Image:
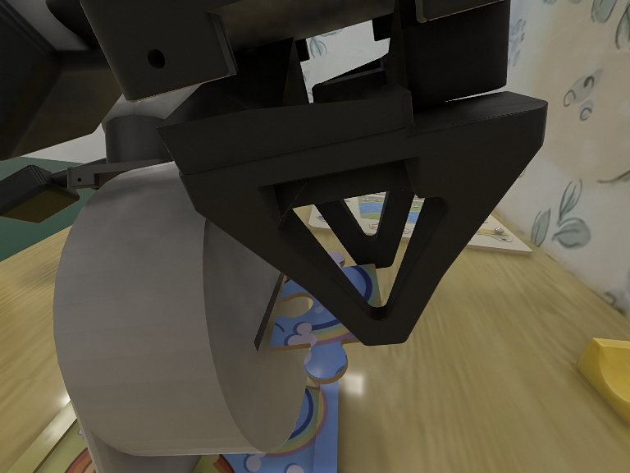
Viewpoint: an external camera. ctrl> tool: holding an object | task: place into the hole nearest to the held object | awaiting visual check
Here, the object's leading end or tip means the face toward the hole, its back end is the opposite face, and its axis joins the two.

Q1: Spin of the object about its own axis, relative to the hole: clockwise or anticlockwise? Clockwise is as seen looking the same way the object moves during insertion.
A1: Anticlockwise
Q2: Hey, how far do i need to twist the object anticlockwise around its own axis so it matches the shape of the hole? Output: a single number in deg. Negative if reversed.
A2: -6
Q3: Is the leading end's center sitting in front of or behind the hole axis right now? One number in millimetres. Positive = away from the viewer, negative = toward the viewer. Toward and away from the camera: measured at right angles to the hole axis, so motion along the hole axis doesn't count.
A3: -8
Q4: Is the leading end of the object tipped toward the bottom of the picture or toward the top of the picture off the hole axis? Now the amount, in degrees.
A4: 1° down
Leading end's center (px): [279, 308]
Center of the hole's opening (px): [277, 286]
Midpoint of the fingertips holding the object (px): [379, 299]
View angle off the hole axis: 72°
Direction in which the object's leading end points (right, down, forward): [-0.97, 0.17, 0.17]
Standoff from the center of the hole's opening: 2 mm
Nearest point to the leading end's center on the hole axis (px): [282, 286]
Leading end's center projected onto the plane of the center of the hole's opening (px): [274, 309]
